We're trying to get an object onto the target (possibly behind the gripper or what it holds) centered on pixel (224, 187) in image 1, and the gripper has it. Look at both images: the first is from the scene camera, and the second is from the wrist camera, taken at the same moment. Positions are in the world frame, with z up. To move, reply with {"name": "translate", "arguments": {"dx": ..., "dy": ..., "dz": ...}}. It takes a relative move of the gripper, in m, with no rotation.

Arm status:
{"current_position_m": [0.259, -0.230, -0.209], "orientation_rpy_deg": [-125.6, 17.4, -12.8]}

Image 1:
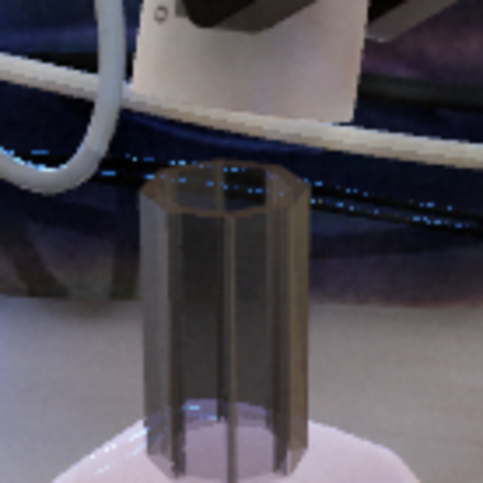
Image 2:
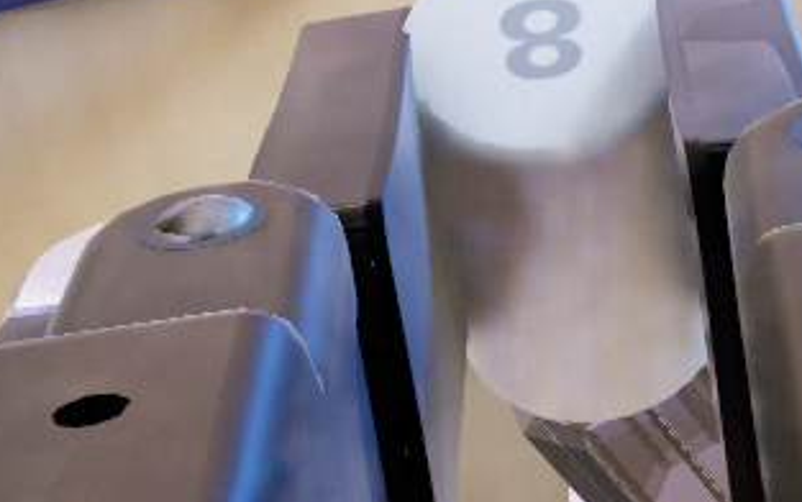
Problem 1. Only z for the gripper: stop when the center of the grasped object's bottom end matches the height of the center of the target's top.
{"name": "translate", "arguments": {"dx": 0.000, "dy": 0.000, "dz": -0.006}}
